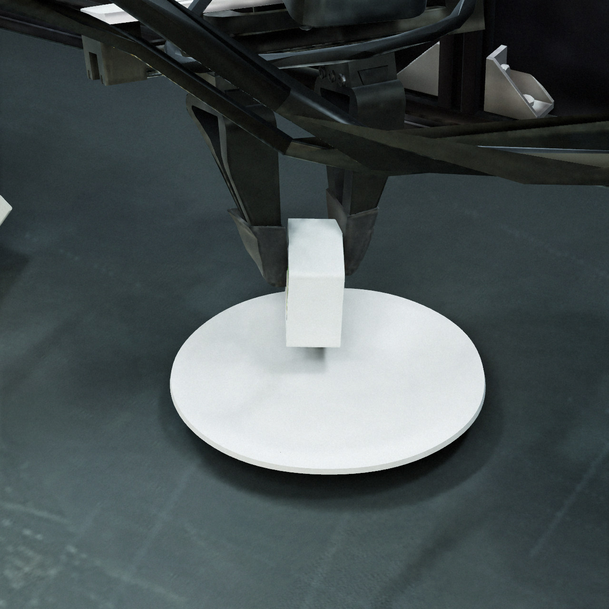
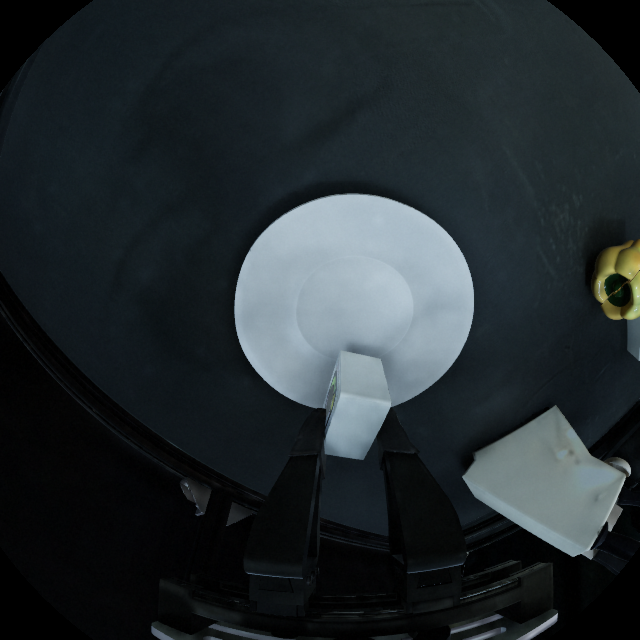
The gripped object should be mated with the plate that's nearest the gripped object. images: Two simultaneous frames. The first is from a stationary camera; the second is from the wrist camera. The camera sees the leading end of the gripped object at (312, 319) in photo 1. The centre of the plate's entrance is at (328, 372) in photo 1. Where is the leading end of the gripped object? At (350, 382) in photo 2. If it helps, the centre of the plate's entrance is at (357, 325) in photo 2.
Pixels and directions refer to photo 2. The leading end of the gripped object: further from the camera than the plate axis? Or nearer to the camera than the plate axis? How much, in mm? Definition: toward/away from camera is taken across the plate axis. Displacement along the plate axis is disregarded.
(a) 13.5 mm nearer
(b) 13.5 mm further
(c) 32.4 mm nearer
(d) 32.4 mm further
d
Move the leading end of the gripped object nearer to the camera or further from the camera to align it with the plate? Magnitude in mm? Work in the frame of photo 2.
32.4 mm nearer
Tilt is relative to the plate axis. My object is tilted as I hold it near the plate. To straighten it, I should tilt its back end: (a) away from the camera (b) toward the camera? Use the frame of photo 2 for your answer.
a
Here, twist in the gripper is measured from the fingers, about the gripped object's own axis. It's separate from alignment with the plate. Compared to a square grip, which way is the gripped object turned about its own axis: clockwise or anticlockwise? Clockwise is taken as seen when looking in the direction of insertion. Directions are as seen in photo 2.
clockwise
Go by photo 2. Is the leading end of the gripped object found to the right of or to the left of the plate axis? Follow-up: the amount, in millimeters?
6.8 mm left
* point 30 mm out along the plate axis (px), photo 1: (328, 307)
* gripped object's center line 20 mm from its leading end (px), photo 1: (314, 279)
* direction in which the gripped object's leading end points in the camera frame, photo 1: [-0.04, 0.78, 0.62]
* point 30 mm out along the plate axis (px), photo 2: (363, 363)
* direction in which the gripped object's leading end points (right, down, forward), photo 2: [0.06, -0.38, 0.92]
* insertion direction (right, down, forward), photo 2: [0.04, -0.47, 0.88]
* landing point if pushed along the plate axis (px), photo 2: (350, 378)
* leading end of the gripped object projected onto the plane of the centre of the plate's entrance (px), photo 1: (312, 325)
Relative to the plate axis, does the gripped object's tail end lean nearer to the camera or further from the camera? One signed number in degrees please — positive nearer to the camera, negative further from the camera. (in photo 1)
5
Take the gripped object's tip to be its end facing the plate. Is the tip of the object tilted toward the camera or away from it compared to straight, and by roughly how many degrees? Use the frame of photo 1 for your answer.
Away from the camera, 5°
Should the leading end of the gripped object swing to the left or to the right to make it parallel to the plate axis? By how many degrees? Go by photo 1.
3° right
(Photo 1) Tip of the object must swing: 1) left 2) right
2
